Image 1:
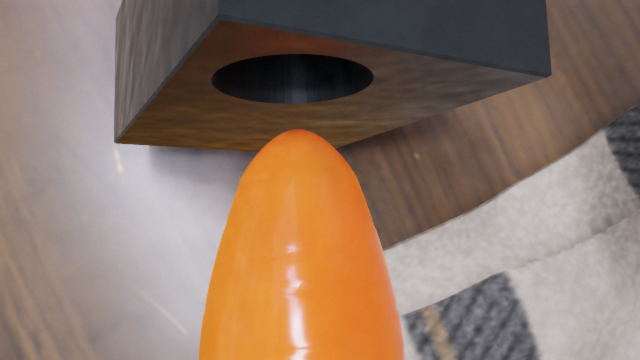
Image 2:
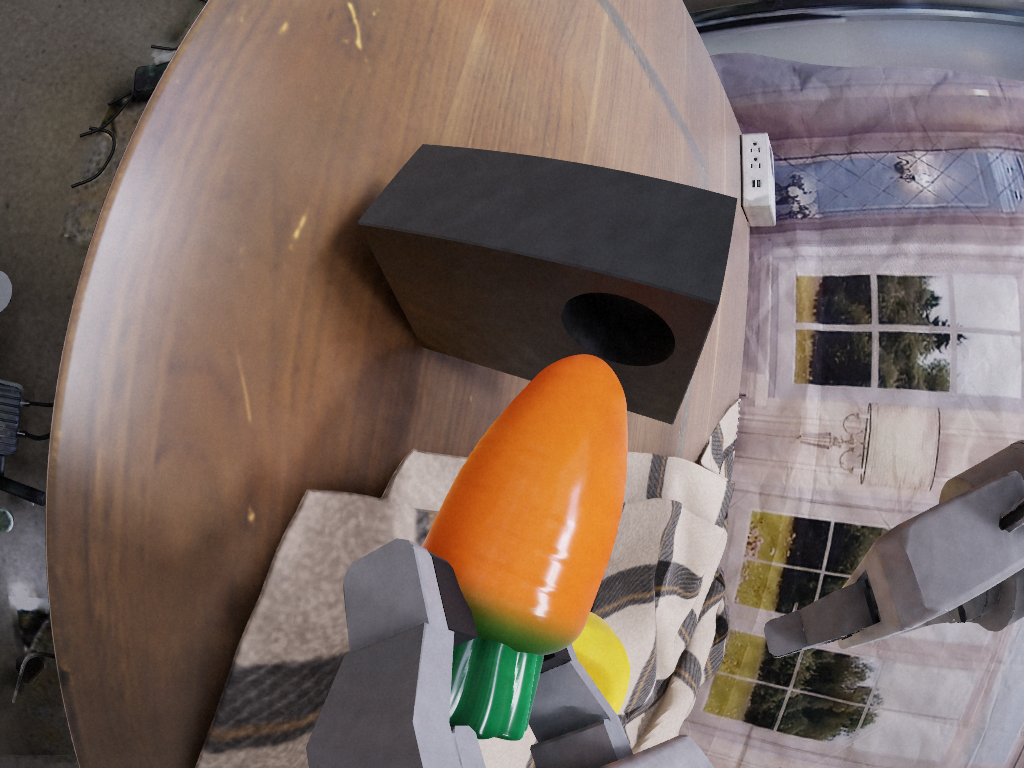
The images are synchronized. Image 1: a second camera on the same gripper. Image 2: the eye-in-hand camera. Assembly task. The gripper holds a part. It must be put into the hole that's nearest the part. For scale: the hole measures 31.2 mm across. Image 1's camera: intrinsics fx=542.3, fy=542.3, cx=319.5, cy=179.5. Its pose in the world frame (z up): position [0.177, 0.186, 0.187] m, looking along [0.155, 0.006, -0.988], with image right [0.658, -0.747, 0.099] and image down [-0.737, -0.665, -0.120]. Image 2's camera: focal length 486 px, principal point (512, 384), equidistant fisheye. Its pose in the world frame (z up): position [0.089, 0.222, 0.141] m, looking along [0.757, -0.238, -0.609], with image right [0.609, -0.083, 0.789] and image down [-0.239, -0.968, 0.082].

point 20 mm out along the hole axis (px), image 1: (295, 186)
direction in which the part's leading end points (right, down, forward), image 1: [-0.02, -0.99, 0.13]

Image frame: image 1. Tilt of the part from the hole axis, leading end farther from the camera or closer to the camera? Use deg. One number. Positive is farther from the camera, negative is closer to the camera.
0
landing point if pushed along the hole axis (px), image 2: (604, 333)
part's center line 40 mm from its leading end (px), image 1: (301, 338)
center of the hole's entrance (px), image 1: (292, 82)

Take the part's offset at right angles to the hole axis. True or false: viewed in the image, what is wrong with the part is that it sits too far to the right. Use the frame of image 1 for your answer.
True

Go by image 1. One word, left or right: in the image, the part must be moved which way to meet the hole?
left
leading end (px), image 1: (297, 130)
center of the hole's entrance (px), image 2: (617, 332)
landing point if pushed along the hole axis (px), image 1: (296, 88)

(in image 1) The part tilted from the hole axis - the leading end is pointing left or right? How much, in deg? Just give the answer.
0 degrees
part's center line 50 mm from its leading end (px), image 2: (521, 543)
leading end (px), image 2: (594, 359)
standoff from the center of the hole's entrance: 8.4 mm

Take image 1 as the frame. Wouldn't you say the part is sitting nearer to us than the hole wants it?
No

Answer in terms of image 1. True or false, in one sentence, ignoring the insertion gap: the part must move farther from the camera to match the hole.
False, it must not move farther from the camera.
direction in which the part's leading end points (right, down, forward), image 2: [0.38, -0.83, 0.40]
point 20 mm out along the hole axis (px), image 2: (593, 397)
